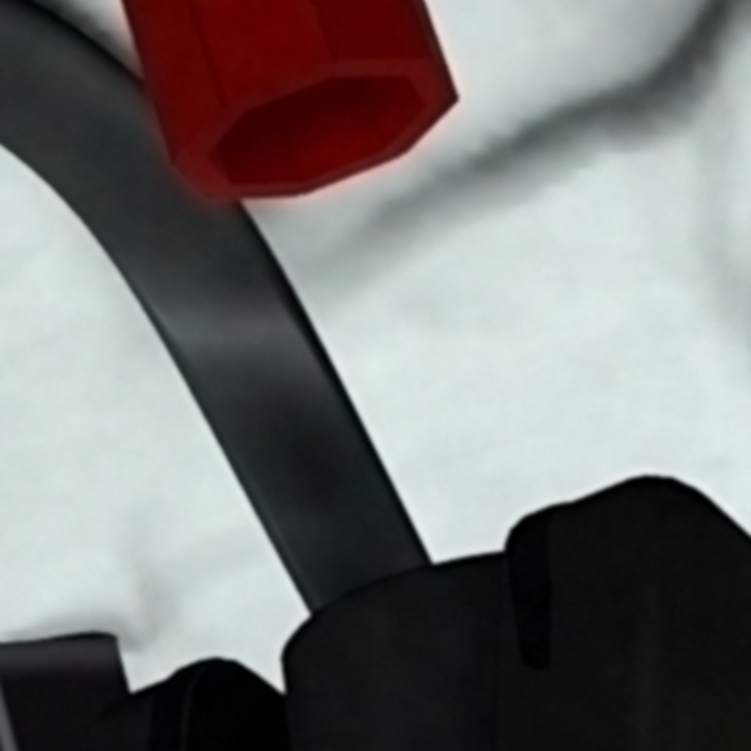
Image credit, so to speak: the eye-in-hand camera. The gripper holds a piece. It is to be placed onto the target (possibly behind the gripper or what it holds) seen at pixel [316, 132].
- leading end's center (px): (491, 625)
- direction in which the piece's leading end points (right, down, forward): [-0.13, -0.87, 0.47]
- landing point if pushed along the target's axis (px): (323, 123)
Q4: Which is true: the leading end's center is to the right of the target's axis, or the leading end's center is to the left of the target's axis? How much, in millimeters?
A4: 0 mm
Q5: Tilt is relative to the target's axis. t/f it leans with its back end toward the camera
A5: true
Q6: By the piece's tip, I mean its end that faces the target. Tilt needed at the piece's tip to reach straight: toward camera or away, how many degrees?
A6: Toward, 5°
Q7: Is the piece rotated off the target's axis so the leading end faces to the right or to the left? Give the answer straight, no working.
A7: right
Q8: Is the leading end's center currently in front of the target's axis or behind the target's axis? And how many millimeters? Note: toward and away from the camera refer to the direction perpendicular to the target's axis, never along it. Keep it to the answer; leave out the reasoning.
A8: 1 mm in front
